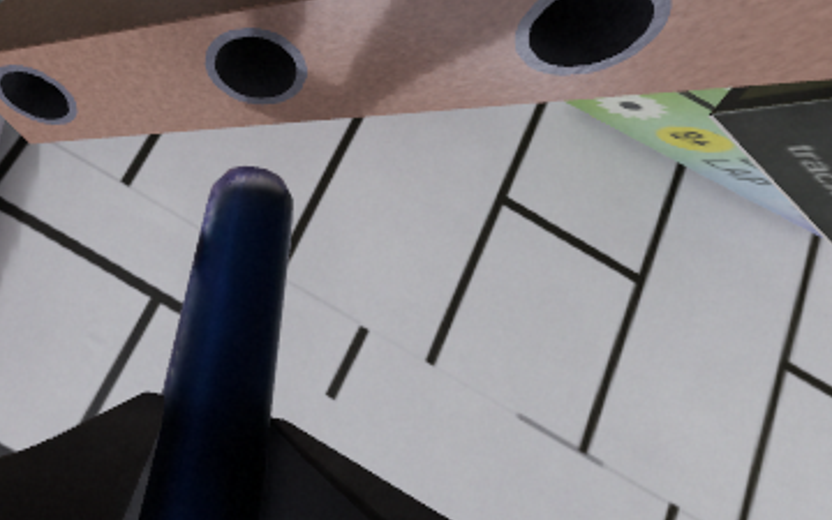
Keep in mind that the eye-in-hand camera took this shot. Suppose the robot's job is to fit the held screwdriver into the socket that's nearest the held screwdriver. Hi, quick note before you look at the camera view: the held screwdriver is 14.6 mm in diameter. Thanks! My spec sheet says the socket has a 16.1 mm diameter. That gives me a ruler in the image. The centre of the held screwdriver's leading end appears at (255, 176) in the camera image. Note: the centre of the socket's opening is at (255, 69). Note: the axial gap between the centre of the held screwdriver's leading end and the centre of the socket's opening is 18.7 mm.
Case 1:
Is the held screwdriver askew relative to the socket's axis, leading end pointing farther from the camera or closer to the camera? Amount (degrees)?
Closer, 5.0°
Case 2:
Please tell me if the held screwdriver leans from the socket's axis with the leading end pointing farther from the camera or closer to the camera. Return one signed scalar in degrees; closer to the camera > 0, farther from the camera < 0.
5.0
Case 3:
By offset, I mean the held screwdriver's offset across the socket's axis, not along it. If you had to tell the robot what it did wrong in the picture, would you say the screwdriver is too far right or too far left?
I'd say it's too far right.
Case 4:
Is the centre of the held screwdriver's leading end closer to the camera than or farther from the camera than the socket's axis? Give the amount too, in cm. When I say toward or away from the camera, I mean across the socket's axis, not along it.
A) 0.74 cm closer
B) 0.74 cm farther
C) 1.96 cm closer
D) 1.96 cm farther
B
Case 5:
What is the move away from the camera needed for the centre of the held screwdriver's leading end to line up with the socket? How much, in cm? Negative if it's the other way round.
-0.74
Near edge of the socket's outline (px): (261, 37)
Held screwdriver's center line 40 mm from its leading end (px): (203, 473)
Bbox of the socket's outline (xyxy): [214, 36, 296, 98]
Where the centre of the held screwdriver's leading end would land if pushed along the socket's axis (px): (270, 99)
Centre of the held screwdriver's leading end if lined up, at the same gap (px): (237, 146)
